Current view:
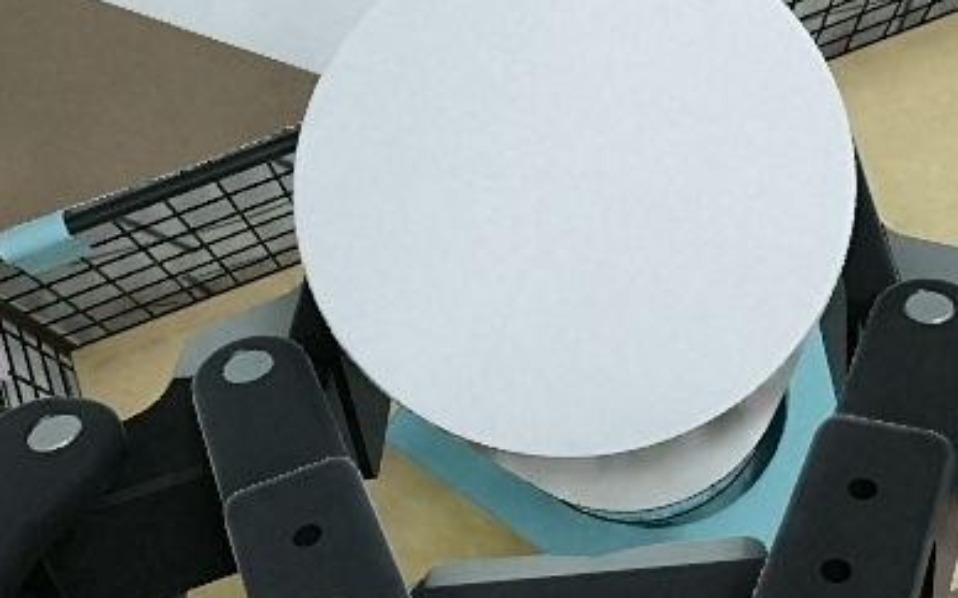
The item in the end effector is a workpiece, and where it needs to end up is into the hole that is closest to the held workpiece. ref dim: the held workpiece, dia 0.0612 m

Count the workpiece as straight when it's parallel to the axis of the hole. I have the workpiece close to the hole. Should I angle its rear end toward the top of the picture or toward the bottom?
Top

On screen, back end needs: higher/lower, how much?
Higher, 2°

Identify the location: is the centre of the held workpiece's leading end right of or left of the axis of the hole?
left

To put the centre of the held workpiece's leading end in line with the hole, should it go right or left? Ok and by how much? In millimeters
right, 3.8 mm

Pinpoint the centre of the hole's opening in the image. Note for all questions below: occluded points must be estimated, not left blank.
(655, 391)

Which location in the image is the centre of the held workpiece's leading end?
(637, 389)

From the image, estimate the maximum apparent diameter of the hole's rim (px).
267 px

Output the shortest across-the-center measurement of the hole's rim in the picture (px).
263 px

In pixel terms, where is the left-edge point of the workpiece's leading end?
(506, 390)

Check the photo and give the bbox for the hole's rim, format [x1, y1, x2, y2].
[522, 262, 789, 528]

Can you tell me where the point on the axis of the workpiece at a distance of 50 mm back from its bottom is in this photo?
(628, 358)

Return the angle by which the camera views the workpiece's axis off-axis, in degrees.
7 degrees

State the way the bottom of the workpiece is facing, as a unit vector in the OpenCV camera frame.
[0.01, 0.24, 0.97]

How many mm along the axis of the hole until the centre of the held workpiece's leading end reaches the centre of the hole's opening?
Unclear when looking along the axis: probably 0 to 16 mm. A look from the side would settle it.

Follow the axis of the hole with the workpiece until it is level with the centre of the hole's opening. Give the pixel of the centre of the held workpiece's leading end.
(639, 397)

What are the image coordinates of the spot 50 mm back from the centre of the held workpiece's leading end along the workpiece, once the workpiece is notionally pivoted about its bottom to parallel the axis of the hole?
(627, 347)
